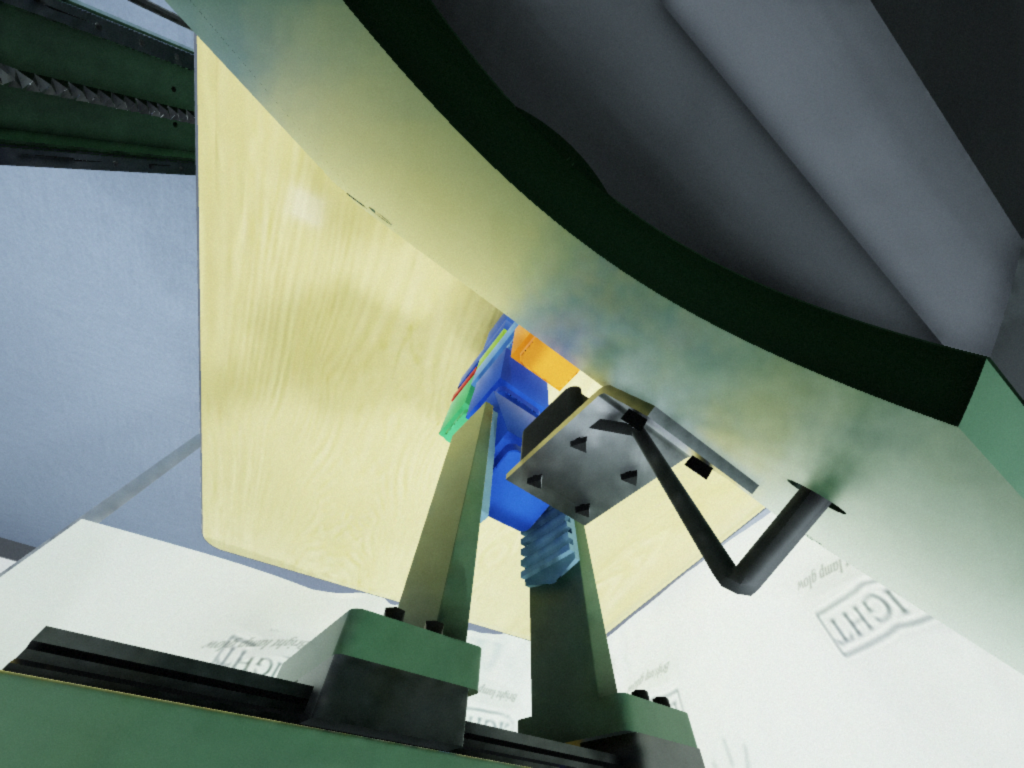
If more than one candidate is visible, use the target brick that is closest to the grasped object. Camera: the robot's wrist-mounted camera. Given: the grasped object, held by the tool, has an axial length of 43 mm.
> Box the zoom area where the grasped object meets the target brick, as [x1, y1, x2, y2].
[400, 320, 620, 540]
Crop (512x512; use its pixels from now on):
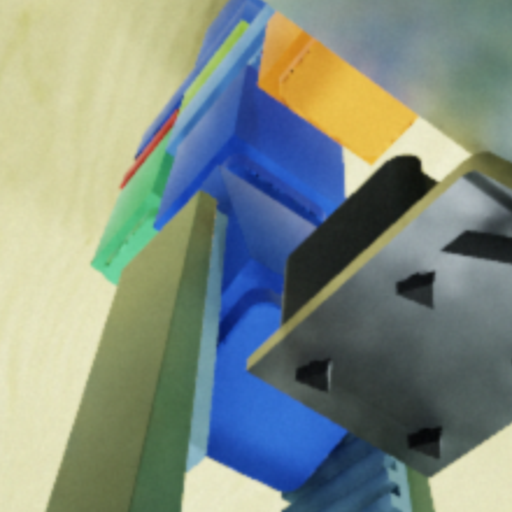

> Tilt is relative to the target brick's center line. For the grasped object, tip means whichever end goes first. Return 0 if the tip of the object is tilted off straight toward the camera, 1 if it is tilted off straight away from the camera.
1

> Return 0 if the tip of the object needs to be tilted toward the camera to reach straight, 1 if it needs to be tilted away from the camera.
0
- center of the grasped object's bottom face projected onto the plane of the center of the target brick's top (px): (242, 217)

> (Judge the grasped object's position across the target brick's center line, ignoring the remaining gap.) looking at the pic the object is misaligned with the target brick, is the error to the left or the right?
to the left

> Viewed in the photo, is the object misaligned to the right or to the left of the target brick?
Left
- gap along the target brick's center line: 17.4 mm
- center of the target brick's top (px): (246, 232)
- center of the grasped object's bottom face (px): (234, 266)

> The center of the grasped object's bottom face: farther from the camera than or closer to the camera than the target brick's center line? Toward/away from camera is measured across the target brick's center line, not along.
closer

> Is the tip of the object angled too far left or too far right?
Too far left

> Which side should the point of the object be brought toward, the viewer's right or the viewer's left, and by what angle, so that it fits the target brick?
The viewer's right, 12.5°
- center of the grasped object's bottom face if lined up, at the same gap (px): (240, 282)
